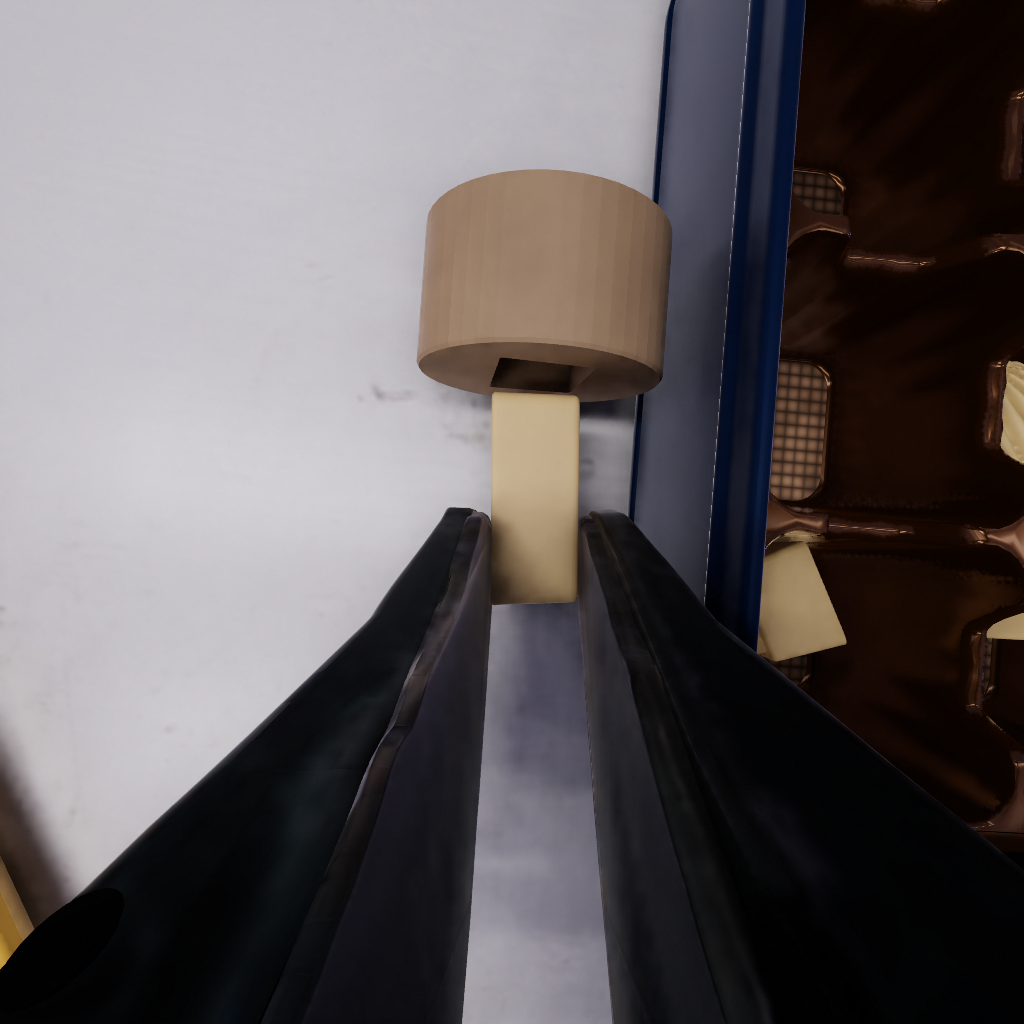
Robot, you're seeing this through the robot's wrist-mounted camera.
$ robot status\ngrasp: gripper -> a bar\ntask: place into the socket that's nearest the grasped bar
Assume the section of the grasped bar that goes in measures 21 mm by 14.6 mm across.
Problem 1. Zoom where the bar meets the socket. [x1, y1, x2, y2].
[310, 280, 710, 680]
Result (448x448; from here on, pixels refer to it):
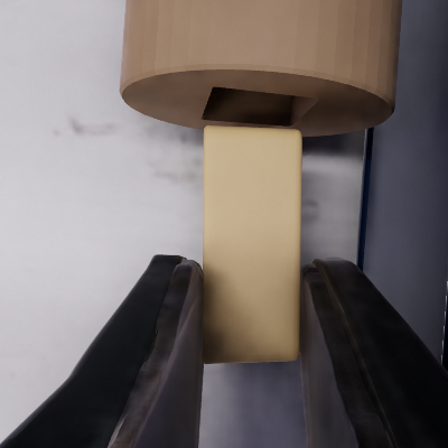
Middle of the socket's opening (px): (255, 109)
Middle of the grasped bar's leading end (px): (254, 134)
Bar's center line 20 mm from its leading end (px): (253, 258)
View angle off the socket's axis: 77°
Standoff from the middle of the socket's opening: 3 mm
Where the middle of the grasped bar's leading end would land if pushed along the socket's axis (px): (255, 115)
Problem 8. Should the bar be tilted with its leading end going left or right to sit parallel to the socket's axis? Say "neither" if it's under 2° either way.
Right
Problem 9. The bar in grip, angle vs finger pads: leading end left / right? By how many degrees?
0°
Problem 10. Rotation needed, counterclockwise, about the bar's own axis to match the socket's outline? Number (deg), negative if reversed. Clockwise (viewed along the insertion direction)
-10
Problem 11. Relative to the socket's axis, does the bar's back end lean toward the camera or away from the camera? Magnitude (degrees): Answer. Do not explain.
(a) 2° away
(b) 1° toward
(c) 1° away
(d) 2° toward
a
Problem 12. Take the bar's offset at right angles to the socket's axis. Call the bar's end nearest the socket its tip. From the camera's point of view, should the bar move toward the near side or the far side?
Toward the near side.
